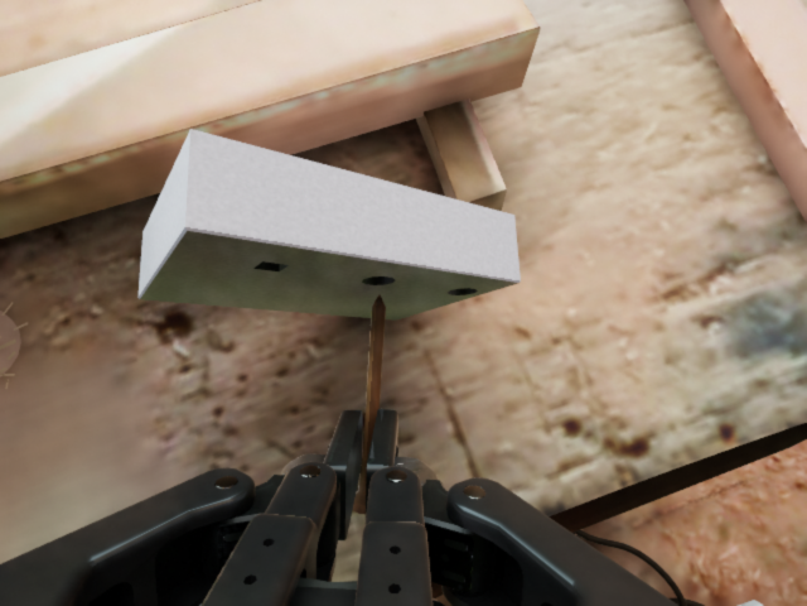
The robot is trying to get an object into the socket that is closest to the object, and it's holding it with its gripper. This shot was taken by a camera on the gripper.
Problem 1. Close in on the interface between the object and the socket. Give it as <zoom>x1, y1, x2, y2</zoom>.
<zoom>310, 210, 470, 370</zoom>
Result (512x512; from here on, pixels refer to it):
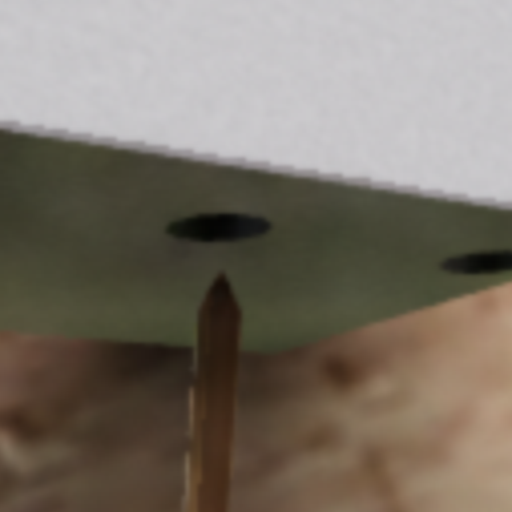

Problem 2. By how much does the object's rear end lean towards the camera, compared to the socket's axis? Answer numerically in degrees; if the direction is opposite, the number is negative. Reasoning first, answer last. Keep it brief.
If it were straight, the object would be seen about 77° from end-on
It's seen about 92° from end-on
Its rear end leans 92 - 77 = 15° farther from the camera, so its leading end points closer to the camera
So: -15

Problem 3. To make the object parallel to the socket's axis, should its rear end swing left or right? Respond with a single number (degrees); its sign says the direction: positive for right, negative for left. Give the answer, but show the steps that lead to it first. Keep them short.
Leading end at [221, 268]
20 mm back along its center line: [209, 466]
If it were straight, that would be at [227, 467]
The difference has a component of 18.5 px left
At about 10.08 px/mm, that's 18.5 / 10.08 = 1.8 mm
Its rear end leans asin(1.8 / 20) = 5° that way, so its leading end points right
So: 5

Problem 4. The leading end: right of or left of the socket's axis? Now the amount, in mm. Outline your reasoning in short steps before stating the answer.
Leading end at [221, 268], socket at [218, 228]
Gap along the axis ≈ 2.7 mm
Pushed straight in, it lands at [221, 242]
Its miss has a component of 1.9 px right
Scale that way ≈ 10.12 px/mm
Offset = 1.9 / 10.12 = 0.2 mm
So: 0.2 mm right

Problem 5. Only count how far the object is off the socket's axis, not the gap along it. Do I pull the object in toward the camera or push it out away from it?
Pull it in toward the camera, 5.8 mm.

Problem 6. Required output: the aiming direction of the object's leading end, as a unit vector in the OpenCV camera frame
[0.07, -1.00, -0.06]

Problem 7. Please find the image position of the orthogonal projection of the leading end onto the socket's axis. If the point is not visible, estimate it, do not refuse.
[219, 255]

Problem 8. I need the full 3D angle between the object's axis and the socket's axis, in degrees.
17
